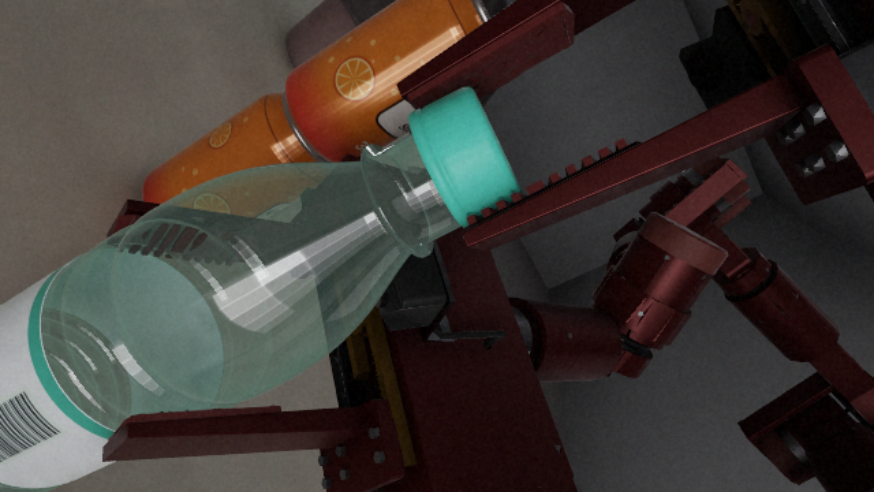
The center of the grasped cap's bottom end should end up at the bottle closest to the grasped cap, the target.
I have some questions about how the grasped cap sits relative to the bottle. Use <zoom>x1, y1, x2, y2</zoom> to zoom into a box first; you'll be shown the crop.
<zoom>300, 20, 540, 260</zoom>
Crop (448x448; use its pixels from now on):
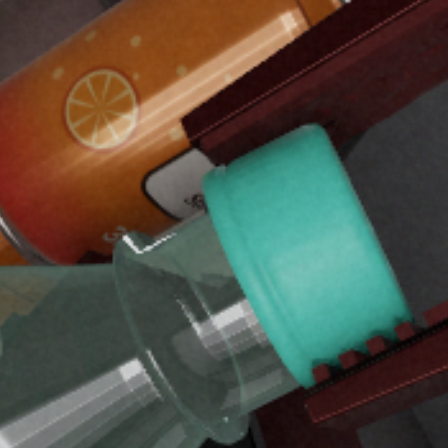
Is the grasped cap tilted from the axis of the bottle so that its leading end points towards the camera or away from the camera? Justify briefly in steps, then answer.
If it were straight, the grasped cap would be seen about 77° from end-on
It's seen about 82° from end-on
Its rear end leans 82 - 77 = 5° away from the camera, so its leading end points towards the camera
Answer: Towards
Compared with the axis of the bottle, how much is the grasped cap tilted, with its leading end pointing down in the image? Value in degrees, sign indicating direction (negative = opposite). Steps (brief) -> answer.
Leading end at (259, 282)
10 mm back along its center line: (323, 250)
If it were straight, that would be at (321, 248)
The difference has a component of 2.3 px down in the image
At about 7.28 px/mm, that's 2.3 / 7.28 = 0.3 mm
Its rear end leans asin(0.3 / 10) = 2° that way, so its leading end points up in the image
Answer: -2
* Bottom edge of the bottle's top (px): (246, 436)
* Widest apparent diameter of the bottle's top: 235 px
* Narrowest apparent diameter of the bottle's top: 72 px
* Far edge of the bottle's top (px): (219, 318)
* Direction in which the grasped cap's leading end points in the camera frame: [-0.89, 0.42, 0.20]
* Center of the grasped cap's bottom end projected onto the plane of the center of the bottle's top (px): (185, 322)
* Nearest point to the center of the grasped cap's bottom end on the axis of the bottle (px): (265, 294)
